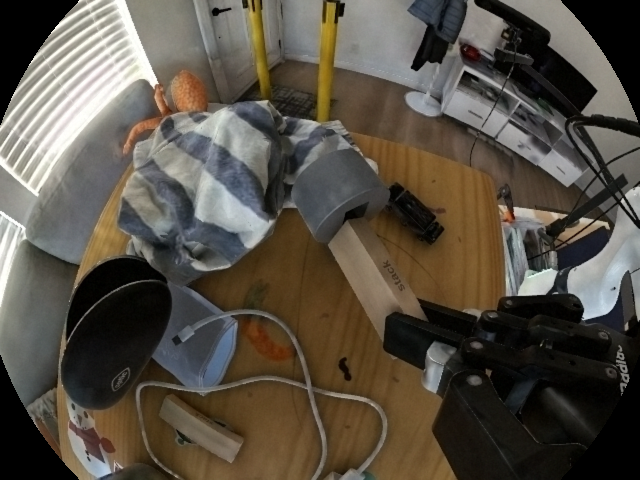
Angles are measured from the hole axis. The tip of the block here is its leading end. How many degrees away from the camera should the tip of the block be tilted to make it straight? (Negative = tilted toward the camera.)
-4°
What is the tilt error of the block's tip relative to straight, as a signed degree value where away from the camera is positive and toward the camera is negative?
+4°
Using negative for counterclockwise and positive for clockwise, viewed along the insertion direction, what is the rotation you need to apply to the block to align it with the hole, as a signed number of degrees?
-27°
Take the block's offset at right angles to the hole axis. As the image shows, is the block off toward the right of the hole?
No
